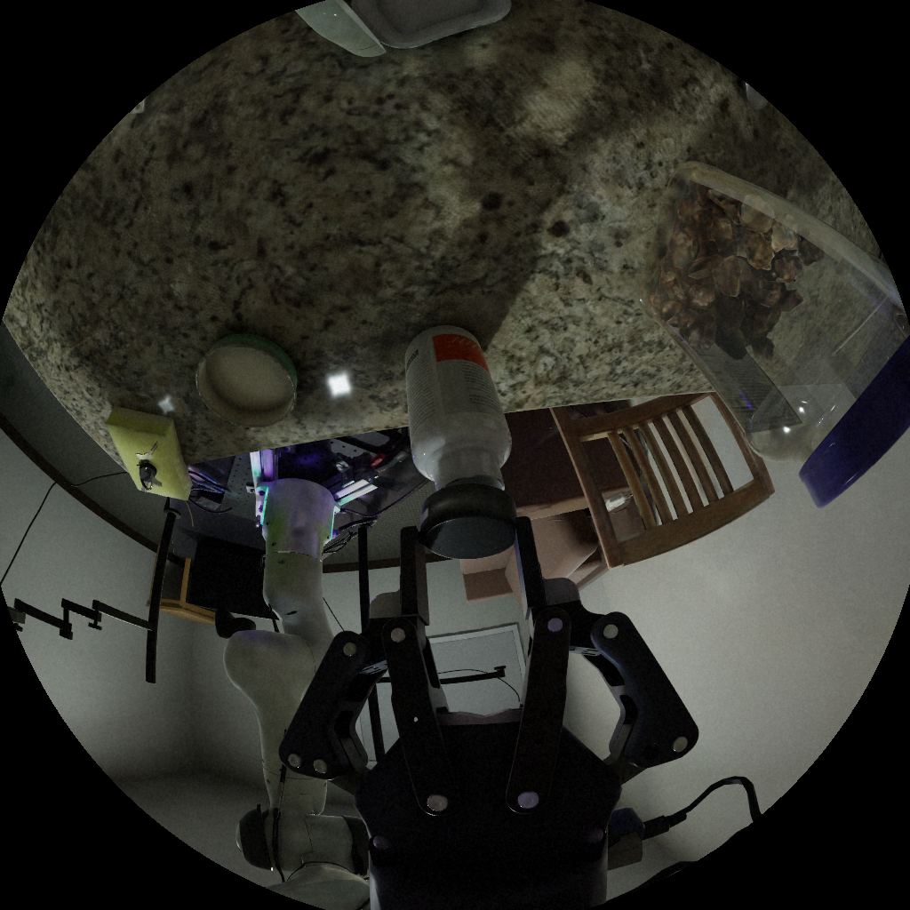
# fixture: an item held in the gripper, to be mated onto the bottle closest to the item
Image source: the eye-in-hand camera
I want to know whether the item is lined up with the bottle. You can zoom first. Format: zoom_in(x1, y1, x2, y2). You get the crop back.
zoom_in(360, 410, 540, 590)
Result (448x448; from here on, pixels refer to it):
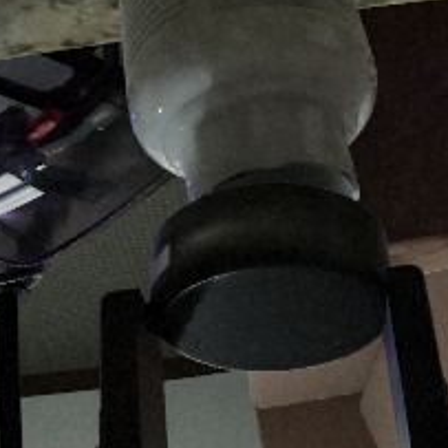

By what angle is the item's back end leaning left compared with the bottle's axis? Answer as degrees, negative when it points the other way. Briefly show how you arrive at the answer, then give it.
Leading end at (270, 252)
10 mm back along its center line: (272, 303)
If it were straight, that would be at (280, 305)
The difference has a component of 7.2 px left
At about 6.05 px/mm, that's 7.2 / 6.05 = 1.2 mm
Its back end leans asin(1.2 / 10) = 7° that way, so its leading end points right
Final answer: 7

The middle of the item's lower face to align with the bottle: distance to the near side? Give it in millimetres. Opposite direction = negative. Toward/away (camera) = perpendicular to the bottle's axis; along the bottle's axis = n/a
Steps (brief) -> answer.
Leading end at (270, 252), bottle at (276, 208)
Gap along the axis ≈ 11.1 mm
Pushed straight on, it lands at (259, 197)
Its miss has a component of 14.3 px to the near side
Scale that way ≈ 2.63 px/mm
Offset = 14.3 / 2.63 = 5.4 mm
Final answer: -5.4

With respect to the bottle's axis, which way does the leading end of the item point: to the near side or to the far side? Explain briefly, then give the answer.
If it were straight, the item would be seen about 65° from end-on
It's seen about 57° from end-on
Its back end leans 65 - 57 = 8° to the near side, so its leading end points to the far side
Final answer: far side
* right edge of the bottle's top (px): (360, 191)
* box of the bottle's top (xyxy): [191, 162, 359, 248]
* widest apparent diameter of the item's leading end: 234 px
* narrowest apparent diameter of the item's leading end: 128 px
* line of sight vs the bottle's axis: 62 degrees
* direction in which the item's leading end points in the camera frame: [-0.01, -0.73, 0.68]
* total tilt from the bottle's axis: 11 degrees
